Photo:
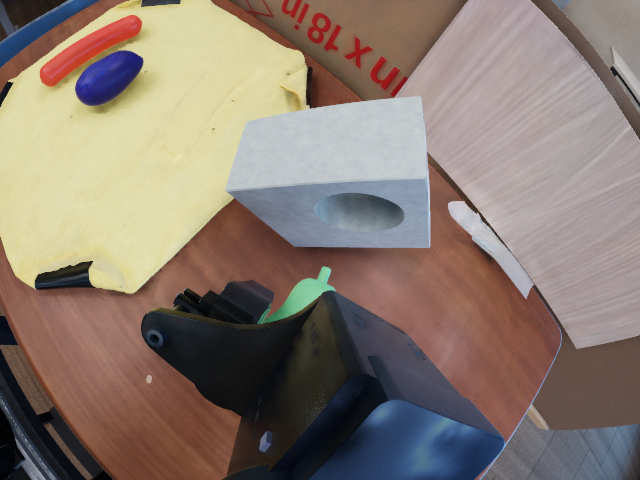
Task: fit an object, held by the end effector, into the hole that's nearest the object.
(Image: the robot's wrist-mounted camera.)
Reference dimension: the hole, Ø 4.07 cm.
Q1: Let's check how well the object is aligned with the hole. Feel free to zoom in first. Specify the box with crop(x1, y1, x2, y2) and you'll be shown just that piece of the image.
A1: crop(230, 100, 450, 320)
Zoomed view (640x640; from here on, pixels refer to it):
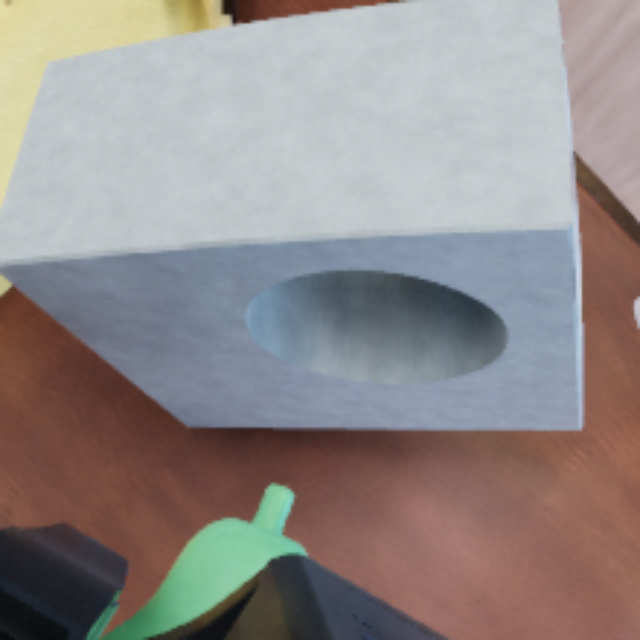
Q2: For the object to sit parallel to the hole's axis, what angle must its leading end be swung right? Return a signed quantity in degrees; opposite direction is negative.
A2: -14
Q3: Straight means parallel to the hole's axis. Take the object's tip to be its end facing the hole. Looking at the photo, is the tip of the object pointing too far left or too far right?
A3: It's pointing too far right.
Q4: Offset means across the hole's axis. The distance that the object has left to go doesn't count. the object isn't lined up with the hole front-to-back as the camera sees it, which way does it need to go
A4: forward, toward the camera
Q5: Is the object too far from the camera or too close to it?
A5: Too far from the camera, by 4.4 mm.
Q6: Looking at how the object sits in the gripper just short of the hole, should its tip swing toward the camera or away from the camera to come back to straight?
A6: Its tip should swing 6° away from the camera.
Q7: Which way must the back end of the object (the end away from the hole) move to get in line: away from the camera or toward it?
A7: Toward it
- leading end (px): x=282, y=487
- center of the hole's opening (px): x=375, y=334
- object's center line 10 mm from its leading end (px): x=258, y=549
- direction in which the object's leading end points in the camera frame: [0.37, -0.91, 0.20]
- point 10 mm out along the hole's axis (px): x=370, y=395
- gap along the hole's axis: 24.4 mm
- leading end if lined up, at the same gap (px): x=361, y=488
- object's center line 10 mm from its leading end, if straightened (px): x=274, y=553
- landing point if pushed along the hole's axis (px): x=301, y=338
